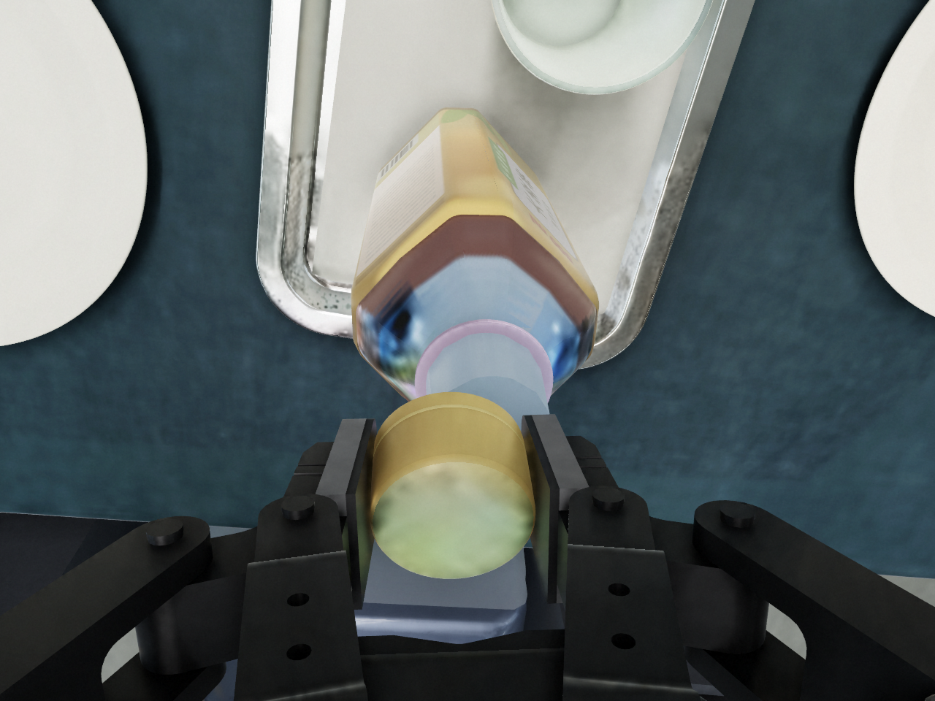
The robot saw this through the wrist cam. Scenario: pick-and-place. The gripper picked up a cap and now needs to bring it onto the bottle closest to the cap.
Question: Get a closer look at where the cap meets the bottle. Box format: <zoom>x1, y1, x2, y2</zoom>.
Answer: <zoom>260, 290, 650, 680</zoom>
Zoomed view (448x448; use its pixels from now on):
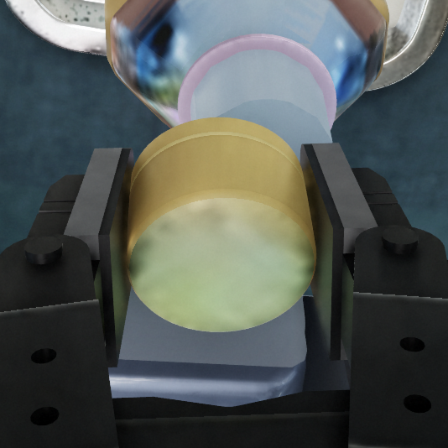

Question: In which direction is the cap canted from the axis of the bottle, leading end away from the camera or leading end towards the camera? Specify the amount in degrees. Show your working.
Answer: If it were straight, the cap would be seen about 35° from end-on
It's seen about 40° from end-on
Its rear end leans 40 - 35 = 5° away from the camera, so its leading end points towards the camera
Answer: towards, 5 deg

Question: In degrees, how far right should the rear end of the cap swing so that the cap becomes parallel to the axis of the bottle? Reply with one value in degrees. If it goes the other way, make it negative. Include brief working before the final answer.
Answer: Leading end at [217, 187]
20 mm back along its center line: [220, 265]
If it were straight, that would be at [219, 257]
The difference has a component of 1.0 px right
At about 6.09 px/mm, that's 1.0 / 6.09 = 0.2 mm
Its rear end leans asin(0.2 / 20) = 1° that way, so its leading end points left
Answer: -1
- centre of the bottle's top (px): [264, 160]
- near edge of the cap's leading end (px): [210, 116]
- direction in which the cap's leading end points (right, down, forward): [-0.05, -0.53, 0.85]
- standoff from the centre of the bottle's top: 7.7 mm
